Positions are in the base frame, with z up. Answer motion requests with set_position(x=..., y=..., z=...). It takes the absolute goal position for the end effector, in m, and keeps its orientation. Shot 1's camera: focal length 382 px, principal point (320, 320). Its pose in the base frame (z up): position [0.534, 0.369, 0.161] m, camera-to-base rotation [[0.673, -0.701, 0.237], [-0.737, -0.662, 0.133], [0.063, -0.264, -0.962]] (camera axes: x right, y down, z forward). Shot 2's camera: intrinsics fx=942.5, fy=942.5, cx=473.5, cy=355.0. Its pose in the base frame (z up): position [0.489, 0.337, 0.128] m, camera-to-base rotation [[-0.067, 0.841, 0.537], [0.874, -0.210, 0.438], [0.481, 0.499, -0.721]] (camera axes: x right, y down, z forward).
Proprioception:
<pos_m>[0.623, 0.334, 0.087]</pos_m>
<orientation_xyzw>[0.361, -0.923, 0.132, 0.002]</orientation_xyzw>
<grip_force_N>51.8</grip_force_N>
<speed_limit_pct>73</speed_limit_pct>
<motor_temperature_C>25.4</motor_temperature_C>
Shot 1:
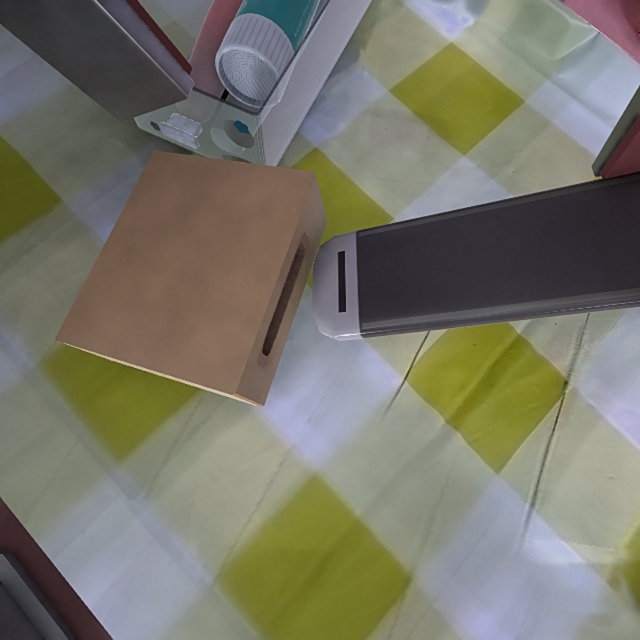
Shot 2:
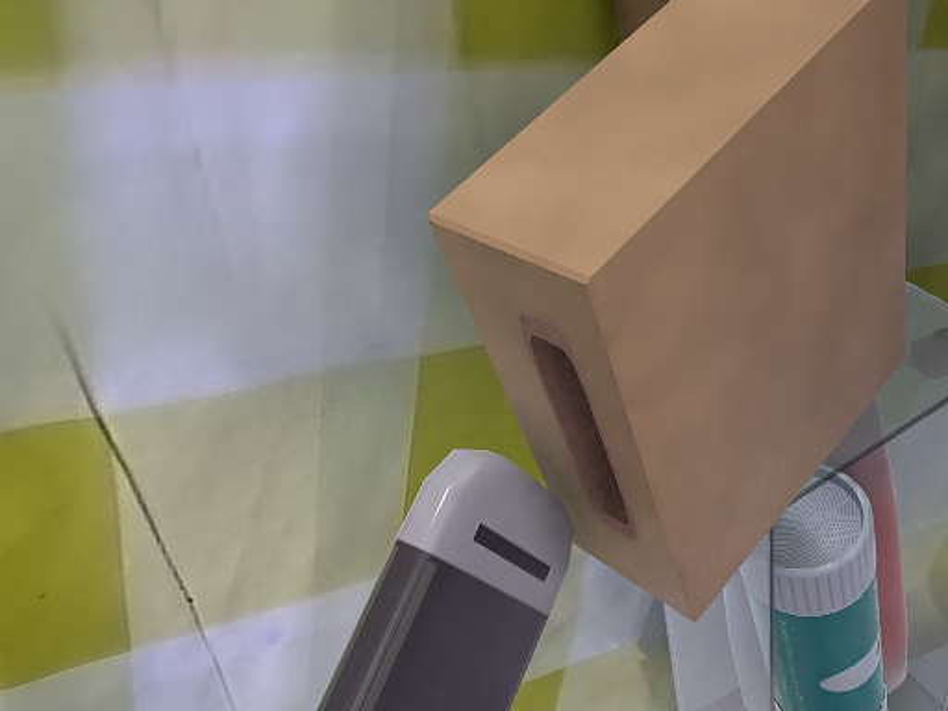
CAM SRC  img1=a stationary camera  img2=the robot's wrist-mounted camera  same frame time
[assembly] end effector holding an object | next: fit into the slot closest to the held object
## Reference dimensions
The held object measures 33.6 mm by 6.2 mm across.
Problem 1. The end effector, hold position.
set_position(x=0.623, y=0.334, z=0.087)
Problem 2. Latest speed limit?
73%
